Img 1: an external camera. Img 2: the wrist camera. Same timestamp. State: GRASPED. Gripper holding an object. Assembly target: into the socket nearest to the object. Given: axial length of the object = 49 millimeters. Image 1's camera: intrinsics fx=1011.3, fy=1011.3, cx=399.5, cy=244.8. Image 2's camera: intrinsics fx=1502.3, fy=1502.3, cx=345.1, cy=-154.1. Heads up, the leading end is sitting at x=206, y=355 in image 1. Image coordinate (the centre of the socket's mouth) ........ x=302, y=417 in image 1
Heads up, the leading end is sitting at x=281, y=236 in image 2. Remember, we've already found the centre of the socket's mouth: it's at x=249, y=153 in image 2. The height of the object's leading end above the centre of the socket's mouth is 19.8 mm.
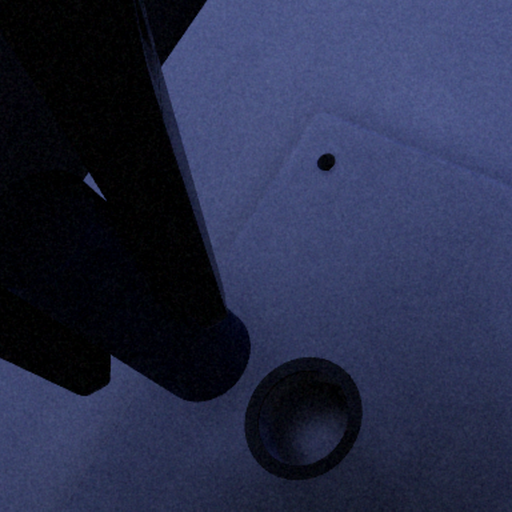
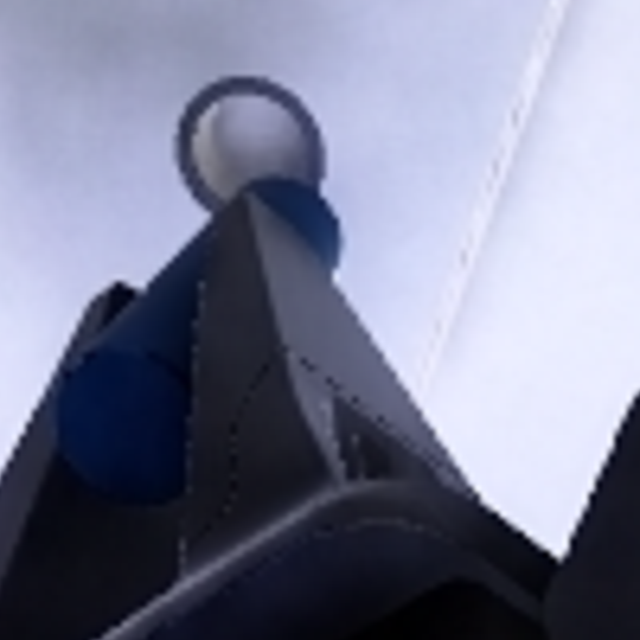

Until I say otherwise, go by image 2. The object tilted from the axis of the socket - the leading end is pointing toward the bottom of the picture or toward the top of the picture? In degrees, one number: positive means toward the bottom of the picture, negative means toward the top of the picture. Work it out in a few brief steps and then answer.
Leading end at x=281, y=236
30 mm back along its center line: x=199, y=340
If it were straight, that would be at x=199, y=334
The difference has a component of 5.5 px toward the bottom of the picture
At about 9.0 px/mm, that's 5.5 / 9.0 = 0.6 mm
Its back end leans asin(0.6 / 30) = 1° that way, so its leading end points toward the top of the picture
=> -1

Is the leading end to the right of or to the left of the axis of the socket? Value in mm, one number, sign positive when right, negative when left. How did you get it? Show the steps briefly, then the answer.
Leading end at x=281, y=236, socket at x=249, y=153
Gap along the axis ≈ 19.8 mm
Pushed straight in, it lands at x=323, y=186
Its miss has a component of 74.5 px right
Scale that way ≈ 6.9 px/mm
Offset = 74.5 / 6.9 = 10.8 mm
=> 10.8

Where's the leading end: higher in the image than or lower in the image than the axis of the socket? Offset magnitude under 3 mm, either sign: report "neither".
lower

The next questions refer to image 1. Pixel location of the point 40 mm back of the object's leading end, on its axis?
x=74, y=256

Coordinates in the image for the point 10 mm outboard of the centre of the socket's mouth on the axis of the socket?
x=281, y=402

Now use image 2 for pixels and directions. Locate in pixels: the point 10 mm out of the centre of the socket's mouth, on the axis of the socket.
x=225, y=175

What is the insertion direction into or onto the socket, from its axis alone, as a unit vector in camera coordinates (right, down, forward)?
[0.25, -0.10, 0.96]

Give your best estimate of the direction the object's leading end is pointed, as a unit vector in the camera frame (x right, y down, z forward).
[0.25, -0.12, 0.96]

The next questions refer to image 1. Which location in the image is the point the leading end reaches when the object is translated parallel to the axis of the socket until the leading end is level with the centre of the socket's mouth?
x=253, y=388
